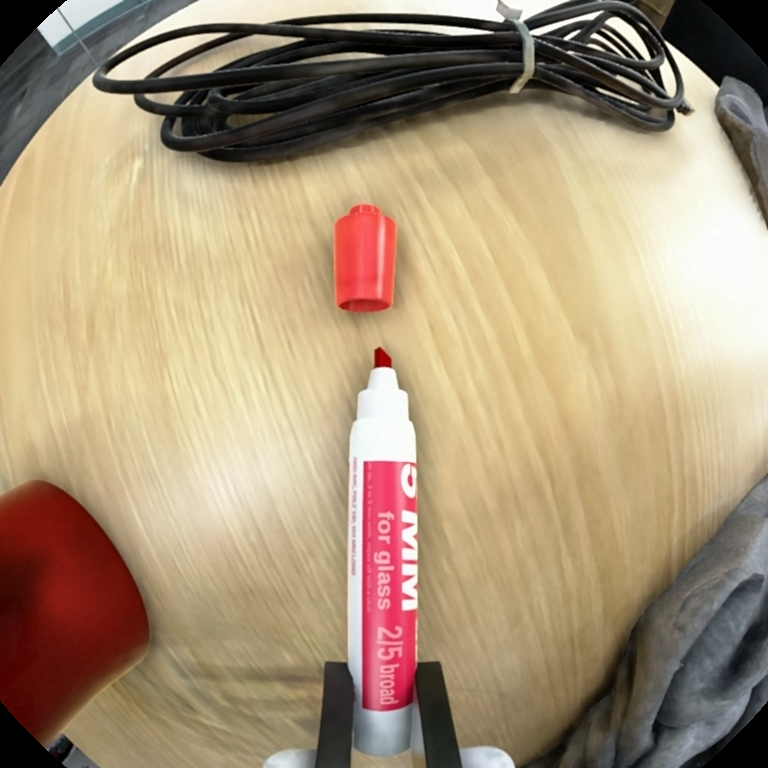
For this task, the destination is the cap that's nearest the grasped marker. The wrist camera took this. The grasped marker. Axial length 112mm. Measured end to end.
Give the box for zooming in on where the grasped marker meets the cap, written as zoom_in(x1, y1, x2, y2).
zoom_in(220, 260, 450, 490)
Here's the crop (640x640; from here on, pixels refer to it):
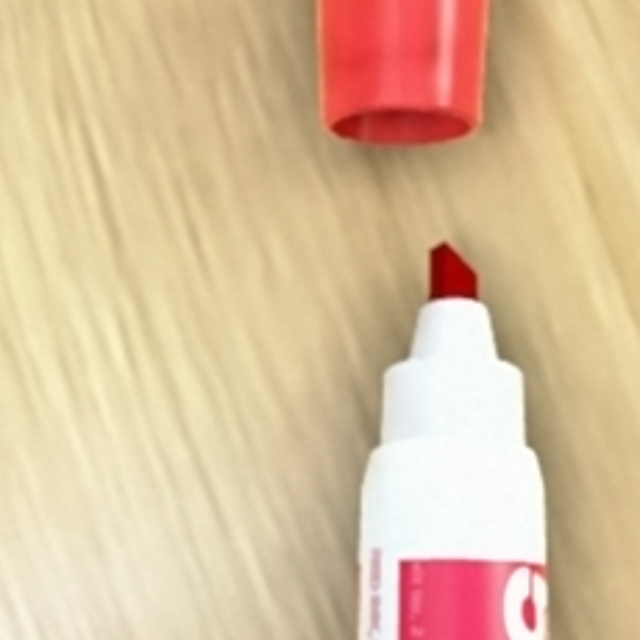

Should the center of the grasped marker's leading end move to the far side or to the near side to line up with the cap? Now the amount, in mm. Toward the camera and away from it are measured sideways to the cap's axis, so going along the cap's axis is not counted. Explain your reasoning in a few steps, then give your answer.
Leading end at (447, 247), cap at (400, 127)
Gap along the axis ≈ 11.0 mm
Pushed straight in, it lands at (447, 139)
Its miss has a component of 11.4 px to the far side
Scale that way ≈ 2.6 px/mm
Offset = 11.4 / 2.6 = 4.4 mm
=> Near side, 4.4 mm

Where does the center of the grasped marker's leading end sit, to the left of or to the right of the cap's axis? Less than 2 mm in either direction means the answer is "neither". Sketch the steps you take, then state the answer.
Leading end at (447, 247), cap at (400, 127)
Gap along the axis ≈ 11.0 mm
Pushed straight in, it lands at (447, 139)
Its miss has a component of 47.1 px right
Scale that way ≈ 10.29 px/mm
Offset = 47.1 / 10.29 = 4.6 mm
=> Right

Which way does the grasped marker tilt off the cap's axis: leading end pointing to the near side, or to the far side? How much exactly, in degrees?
Far side, 16°

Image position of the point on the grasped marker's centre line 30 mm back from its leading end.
(445, 557)

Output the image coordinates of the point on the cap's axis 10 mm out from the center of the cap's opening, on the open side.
(399, 230)

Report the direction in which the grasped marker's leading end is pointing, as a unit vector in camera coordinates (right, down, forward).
[0.00, -0.95, 0.32]

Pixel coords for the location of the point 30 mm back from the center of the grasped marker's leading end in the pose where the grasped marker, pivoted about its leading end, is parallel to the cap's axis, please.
(447, 554)
